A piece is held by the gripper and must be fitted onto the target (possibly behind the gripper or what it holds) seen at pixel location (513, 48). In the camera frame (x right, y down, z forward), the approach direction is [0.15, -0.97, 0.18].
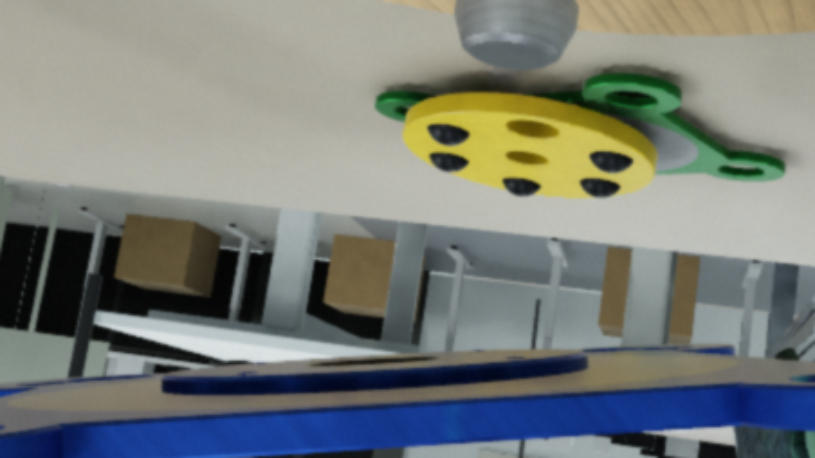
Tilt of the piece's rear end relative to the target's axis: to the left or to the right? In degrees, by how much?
12 degrees right
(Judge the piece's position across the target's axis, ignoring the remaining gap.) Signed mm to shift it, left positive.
-8.9 mm
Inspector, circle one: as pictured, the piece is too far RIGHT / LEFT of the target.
Left
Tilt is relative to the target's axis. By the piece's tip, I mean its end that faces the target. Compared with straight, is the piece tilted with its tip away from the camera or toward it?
It's tilted with its tip toward the camera.
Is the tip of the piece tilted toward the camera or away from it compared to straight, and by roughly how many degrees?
Toward the camera, 6°
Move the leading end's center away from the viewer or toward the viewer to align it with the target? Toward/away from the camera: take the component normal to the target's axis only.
Toward
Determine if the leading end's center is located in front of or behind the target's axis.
Behind
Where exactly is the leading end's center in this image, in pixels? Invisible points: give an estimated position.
[375, 359]
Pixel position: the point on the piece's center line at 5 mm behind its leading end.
[377, 409]
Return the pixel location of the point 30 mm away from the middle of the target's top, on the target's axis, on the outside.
[470, 356]
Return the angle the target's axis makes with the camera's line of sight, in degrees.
71
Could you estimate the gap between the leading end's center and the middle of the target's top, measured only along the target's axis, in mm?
31.0
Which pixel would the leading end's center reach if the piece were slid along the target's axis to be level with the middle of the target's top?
[420, 64]
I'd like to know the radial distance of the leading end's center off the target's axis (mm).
12.9
